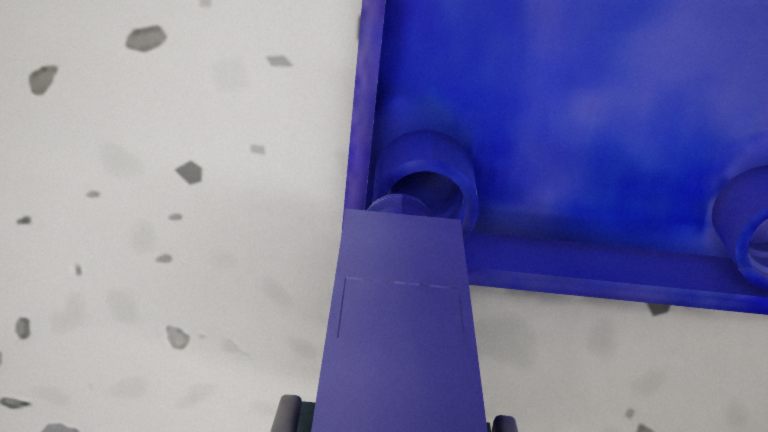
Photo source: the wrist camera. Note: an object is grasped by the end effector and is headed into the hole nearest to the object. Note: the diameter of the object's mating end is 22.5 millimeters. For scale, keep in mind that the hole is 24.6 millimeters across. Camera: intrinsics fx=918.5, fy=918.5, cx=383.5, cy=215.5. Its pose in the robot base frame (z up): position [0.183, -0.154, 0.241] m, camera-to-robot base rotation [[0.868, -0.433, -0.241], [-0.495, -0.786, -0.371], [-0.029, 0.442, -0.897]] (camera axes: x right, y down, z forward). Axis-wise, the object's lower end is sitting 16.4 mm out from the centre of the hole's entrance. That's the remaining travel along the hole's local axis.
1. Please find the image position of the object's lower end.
(398, 225)
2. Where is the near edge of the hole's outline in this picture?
(425, 170)
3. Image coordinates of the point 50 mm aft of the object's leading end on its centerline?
(396, 312)
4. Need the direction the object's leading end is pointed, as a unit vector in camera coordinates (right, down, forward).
[0.02, -0.41, 0.91]
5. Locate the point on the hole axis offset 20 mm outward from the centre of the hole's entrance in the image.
(426, 239)
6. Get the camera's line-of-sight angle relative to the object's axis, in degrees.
25°
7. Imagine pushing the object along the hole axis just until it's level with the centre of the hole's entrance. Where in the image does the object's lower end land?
(399, 201)
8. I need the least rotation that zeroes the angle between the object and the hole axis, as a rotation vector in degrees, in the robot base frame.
[2, -1, 0]
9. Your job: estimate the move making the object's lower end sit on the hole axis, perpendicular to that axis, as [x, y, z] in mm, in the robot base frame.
[5.7, -6.1, 0.0]
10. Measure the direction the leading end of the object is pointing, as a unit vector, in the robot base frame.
[-0.02, -0.03, -1.00]
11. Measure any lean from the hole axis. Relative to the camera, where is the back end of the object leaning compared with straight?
Toward the camera
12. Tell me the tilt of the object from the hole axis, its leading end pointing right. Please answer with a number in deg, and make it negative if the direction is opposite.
0
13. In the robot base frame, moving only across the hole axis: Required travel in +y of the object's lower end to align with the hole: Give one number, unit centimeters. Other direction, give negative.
-0.6
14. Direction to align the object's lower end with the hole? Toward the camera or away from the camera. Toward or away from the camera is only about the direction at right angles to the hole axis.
Away
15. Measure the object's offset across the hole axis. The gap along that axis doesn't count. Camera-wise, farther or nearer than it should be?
Nearer
